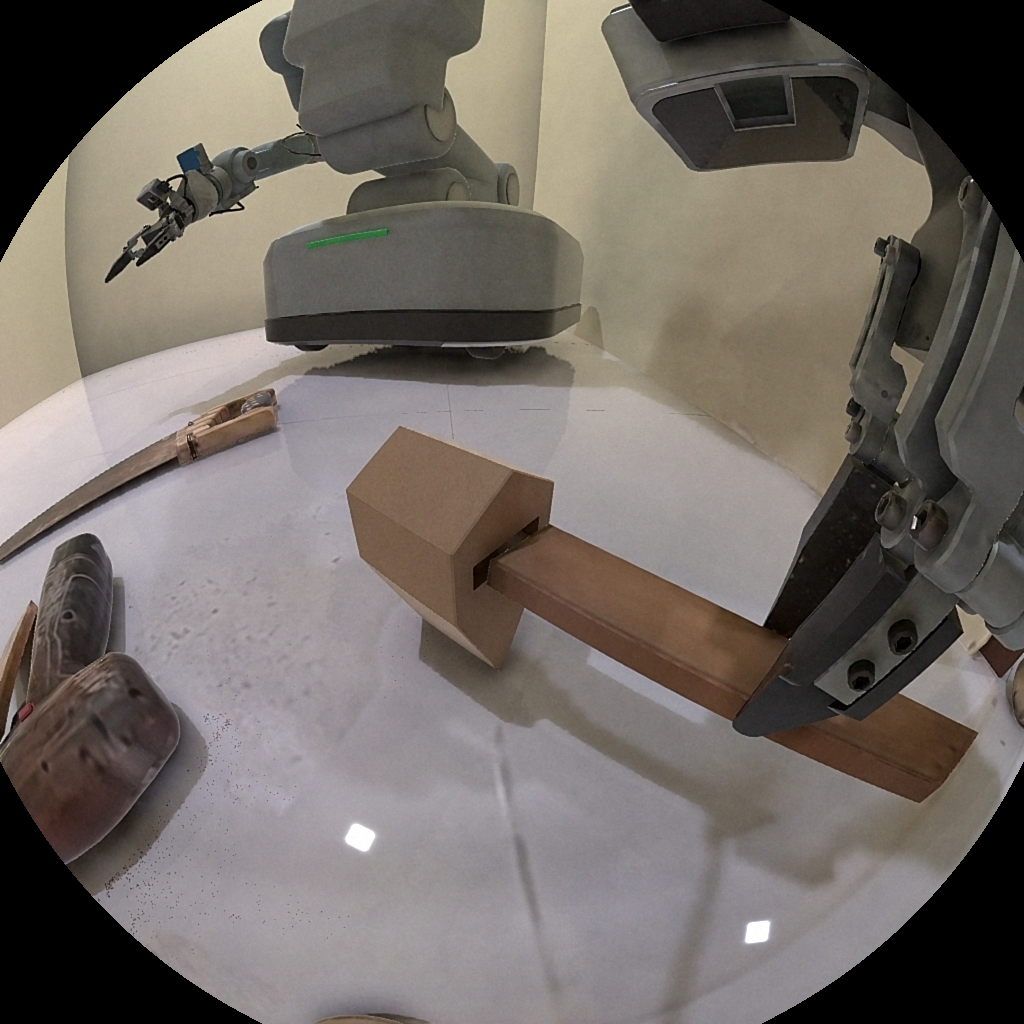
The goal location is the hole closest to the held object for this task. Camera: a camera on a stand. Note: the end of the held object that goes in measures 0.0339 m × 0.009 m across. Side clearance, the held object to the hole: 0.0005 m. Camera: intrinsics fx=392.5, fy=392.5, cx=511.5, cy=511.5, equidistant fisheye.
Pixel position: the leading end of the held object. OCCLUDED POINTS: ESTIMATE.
(518, 550)
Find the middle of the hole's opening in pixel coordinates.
(508, 551)
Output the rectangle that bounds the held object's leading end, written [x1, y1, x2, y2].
[482, 522, 548, 582]
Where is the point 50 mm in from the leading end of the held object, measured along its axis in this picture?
(659, 624)
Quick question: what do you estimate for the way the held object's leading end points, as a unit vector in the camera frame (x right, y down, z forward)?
[-0.79, -0.38, 0.49]
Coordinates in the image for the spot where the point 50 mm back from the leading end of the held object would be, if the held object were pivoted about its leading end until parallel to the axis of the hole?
(660, 621)
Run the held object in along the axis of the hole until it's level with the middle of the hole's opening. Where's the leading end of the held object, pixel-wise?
(511, 547)
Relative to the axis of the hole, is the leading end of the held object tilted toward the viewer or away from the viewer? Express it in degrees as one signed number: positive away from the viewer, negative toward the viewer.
1.1
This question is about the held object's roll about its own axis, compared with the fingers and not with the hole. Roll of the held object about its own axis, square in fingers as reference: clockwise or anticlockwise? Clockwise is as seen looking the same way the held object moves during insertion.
clockwise
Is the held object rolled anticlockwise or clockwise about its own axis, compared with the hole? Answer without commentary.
clockwise
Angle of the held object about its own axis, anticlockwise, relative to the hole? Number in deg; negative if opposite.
-9.0
